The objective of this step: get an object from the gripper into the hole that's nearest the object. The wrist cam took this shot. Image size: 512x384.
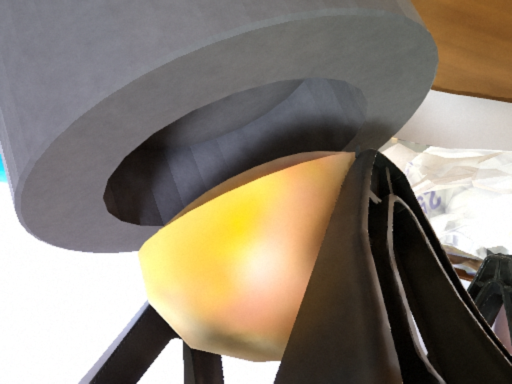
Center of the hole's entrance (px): (241, 164)
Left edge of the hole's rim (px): (113, 217)
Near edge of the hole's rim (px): (215, 100)
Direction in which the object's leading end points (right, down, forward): [-0.41, -0.87, 0.26]
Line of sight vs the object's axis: 75°
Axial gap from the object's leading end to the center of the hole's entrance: 6 mm
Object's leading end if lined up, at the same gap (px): (249, 184)
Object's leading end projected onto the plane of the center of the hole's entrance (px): (242, 179)
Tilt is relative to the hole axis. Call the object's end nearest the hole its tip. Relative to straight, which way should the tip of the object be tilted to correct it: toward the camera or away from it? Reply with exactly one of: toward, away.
away
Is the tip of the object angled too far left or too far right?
Too far left
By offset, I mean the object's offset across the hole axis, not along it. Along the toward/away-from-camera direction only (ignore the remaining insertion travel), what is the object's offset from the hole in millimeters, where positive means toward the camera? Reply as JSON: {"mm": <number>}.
{"mm": -10}
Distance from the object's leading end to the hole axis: 10 mm
